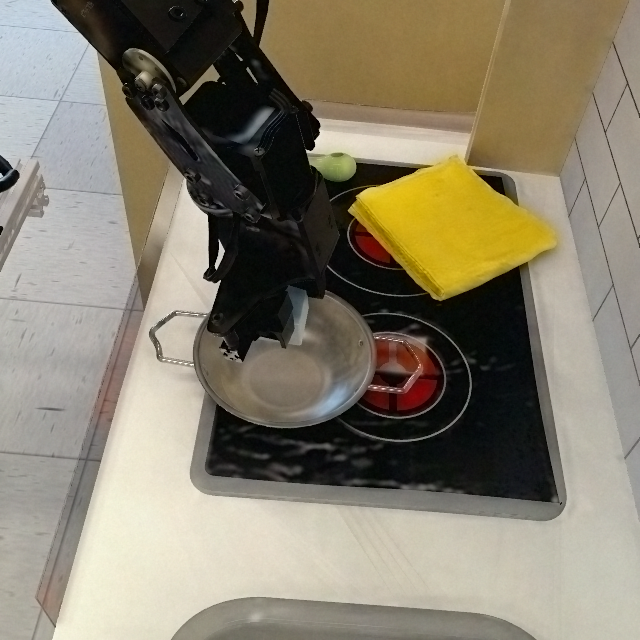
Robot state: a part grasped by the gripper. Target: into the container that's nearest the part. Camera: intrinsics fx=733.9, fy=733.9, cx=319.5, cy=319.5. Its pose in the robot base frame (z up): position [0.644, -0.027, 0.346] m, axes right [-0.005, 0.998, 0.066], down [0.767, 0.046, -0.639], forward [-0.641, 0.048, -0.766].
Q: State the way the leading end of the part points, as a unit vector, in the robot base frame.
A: [-0.19, 0.08, -0.98]

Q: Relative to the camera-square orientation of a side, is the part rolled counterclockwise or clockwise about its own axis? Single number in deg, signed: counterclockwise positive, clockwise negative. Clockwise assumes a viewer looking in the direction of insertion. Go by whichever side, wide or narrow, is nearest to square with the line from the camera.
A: -17

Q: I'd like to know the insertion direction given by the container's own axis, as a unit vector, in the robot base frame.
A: [0.00, 0.00, -1.00]

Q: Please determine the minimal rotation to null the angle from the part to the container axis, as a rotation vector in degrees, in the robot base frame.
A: [-4, -11, 0]

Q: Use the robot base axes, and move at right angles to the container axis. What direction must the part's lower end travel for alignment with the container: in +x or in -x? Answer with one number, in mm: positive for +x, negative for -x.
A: 13.5

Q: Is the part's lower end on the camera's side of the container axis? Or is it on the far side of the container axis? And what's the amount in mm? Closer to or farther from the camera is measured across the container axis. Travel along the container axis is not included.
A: far side, 13.5 mm

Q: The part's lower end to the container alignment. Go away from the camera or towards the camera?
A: towards

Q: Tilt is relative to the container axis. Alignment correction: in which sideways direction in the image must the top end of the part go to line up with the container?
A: Right

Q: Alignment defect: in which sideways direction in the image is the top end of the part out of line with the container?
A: Left

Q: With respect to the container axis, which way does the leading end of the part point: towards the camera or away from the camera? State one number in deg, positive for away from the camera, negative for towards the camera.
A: 11

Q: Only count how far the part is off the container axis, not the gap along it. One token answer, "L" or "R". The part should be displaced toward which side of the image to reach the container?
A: R

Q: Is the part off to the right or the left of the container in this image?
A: The left
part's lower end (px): x=282, y=323
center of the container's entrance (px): x=285, y=348
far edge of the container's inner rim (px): x=288, y=285
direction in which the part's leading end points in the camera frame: [0.01, 0.49, 0.87]
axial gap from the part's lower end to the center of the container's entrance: 4.8 mm
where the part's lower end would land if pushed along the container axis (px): x=282, y=328
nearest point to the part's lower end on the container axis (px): x=285, y=342
